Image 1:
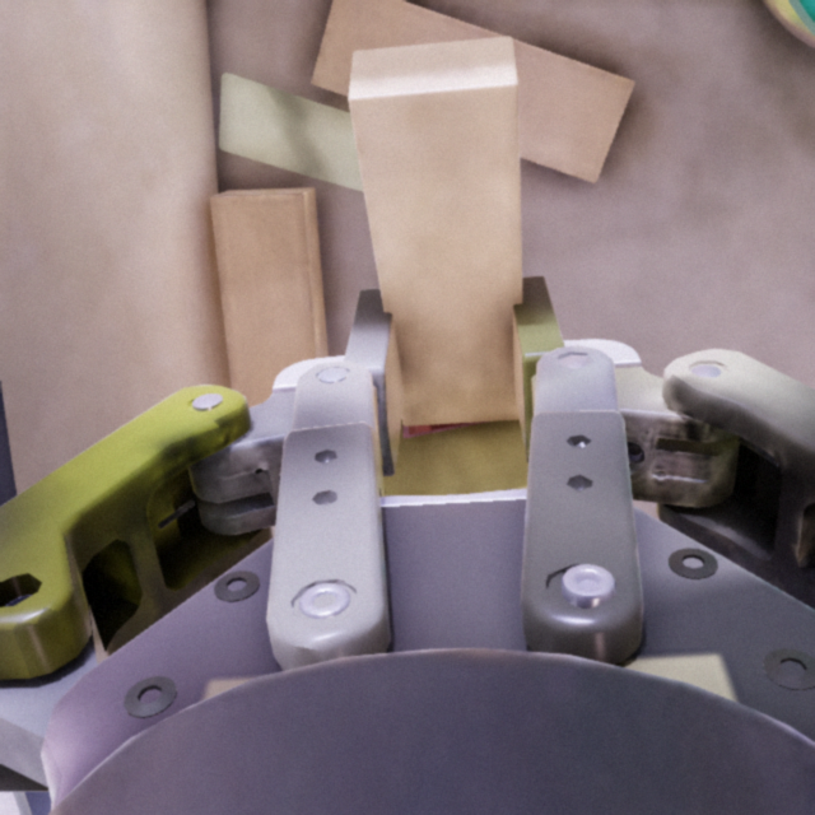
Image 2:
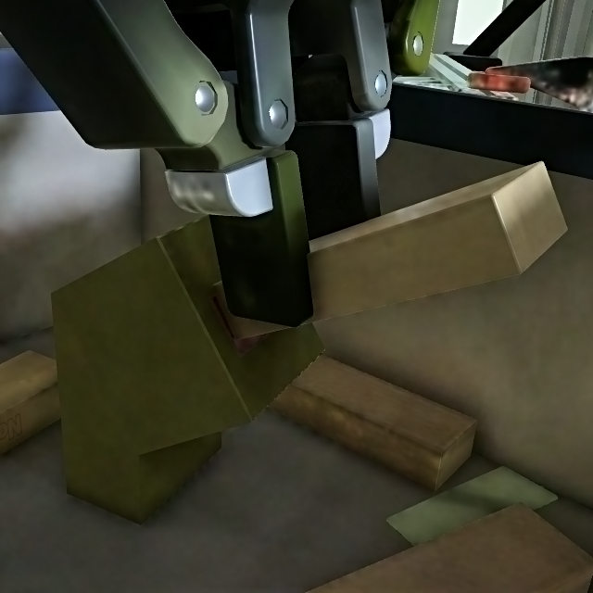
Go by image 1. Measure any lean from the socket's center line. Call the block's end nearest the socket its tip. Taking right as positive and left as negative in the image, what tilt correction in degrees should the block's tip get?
12°
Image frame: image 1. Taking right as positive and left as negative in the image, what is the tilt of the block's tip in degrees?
-12°
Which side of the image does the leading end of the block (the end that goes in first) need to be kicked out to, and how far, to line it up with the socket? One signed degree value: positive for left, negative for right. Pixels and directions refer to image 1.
-12°
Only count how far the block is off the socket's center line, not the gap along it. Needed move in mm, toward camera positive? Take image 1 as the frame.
-2.7 mm
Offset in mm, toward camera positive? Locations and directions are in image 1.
2.7 mm
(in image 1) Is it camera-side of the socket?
Yes.
